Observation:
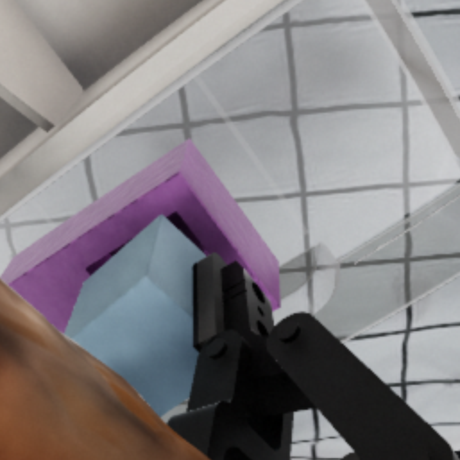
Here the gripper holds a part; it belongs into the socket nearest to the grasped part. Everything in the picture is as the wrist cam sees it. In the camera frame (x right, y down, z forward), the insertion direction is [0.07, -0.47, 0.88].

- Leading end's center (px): [162, 286]
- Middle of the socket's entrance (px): [163, 283]
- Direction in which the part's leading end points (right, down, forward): [0.05, -0.50, 0.87]
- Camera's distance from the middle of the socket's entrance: 21.8 cm
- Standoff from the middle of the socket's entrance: 8 mm
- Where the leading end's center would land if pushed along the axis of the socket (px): [165, 272]
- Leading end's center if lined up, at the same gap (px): [160, 297]

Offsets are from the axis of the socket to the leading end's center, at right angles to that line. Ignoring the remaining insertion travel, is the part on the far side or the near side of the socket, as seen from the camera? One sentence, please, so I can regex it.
It is on the near side.

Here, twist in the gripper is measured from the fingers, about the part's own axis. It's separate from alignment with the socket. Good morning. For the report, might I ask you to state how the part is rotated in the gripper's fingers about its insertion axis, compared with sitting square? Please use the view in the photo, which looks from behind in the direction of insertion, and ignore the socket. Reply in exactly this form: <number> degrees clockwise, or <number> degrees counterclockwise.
9 degrees counterclockwise

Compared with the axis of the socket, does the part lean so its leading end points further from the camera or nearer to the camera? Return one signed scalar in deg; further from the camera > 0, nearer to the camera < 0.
-1

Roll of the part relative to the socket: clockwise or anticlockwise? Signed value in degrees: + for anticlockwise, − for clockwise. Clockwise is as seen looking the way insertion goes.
+9

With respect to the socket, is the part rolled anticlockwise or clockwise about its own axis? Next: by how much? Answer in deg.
Anticlockwise, 9°

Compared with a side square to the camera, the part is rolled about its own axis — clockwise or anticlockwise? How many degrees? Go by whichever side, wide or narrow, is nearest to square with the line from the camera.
Clockwise, 35°
